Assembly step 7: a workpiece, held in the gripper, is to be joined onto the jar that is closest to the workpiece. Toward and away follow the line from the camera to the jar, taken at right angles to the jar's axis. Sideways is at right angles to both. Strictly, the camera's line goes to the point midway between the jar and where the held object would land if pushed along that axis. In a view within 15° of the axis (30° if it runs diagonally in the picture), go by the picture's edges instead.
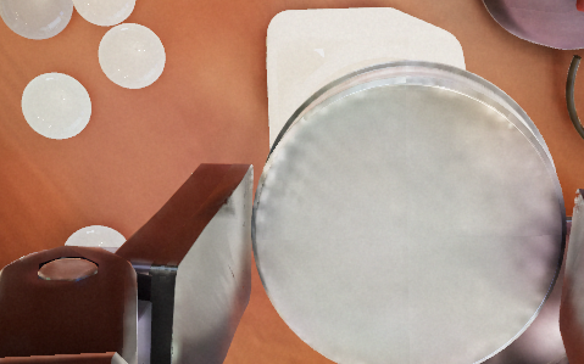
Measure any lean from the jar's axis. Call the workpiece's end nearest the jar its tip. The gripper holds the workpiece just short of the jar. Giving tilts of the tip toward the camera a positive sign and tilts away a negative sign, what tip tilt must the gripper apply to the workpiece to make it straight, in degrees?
+5°
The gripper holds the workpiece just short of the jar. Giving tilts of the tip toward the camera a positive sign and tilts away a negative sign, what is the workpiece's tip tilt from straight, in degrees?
-5°
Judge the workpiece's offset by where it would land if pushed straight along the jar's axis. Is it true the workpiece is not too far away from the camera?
Yes
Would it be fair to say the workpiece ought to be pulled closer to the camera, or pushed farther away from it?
pushed
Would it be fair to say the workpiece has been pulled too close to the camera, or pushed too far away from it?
pulled
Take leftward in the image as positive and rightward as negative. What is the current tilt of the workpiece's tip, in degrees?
-9°
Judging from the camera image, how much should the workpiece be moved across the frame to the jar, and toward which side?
0.8 mm toward the right
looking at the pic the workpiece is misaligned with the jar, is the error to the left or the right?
to the left
